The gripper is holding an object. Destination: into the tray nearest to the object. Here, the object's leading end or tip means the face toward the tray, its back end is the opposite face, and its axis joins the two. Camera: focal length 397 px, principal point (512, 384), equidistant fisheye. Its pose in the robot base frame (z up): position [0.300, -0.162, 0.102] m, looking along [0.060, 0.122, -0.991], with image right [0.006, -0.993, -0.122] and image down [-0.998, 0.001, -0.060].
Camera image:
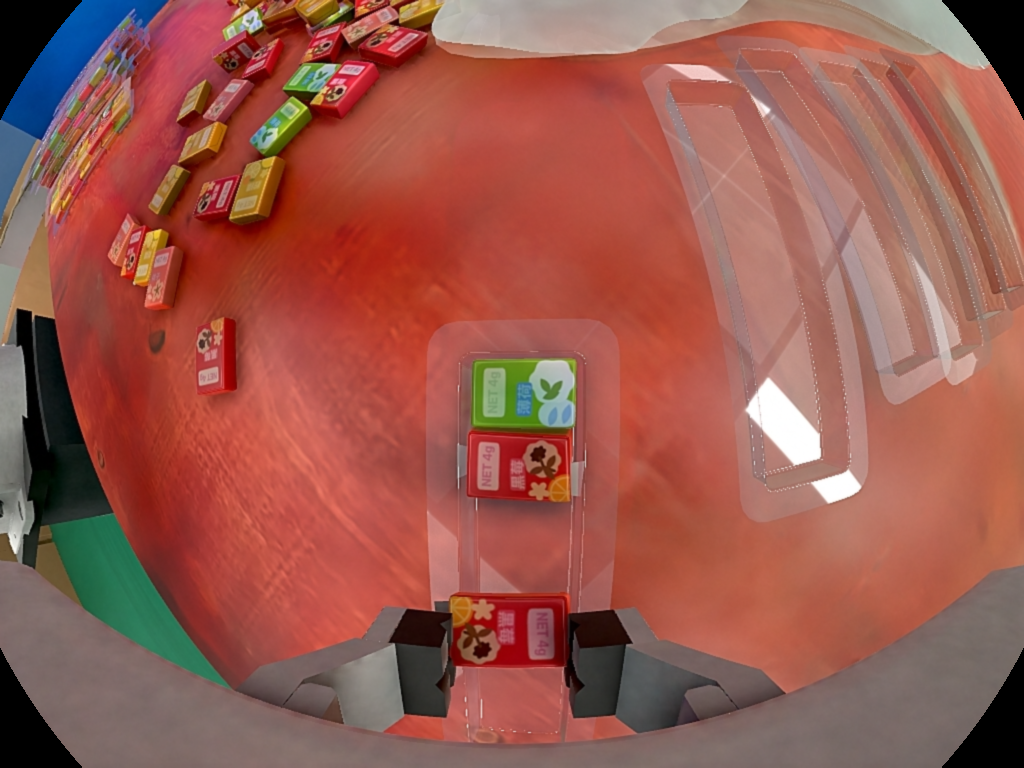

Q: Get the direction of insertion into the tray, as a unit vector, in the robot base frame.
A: [0.00, 0.00, -1.00]
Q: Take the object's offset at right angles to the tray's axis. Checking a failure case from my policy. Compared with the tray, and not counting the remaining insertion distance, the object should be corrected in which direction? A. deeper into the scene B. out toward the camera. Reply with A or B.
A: B
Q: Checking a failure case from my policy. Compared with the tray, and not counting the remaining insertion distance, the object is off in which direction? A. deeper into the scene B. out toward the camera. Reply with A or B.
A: A
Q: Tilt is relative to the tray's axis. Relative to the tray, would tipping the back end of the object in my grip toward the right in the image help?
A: No
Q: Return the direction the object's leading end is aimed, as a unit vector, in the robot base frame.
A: [-0.29, 0.13, -0.95]
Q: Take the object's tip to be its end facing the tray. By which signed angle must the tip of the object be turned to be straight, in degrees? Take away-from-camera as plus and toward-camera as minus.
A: -18°
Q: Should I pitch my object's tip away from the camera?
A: No.
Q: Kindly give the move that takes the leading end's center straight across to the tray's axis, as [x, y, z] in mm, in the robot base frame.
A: [0.8, -0.2, 0.0]
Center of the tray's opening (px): (519, 602)
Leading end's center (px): (512, 627)
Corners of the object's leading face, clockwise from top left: (453, 590), (571, 591), (569, 661), (453, 660)
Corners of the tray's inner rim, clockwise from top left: (460, 354), (583, 352), (563, 758), (470, 751)
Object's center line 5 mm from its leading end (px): (512, 633)
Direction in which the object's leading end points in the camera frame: [-0.01, 0.35, 0.94]
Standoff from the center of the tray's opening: 0.0114 m
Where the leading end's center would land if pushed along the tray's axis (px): (518, 604)
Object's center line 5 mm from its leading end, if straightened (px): (509, 639)
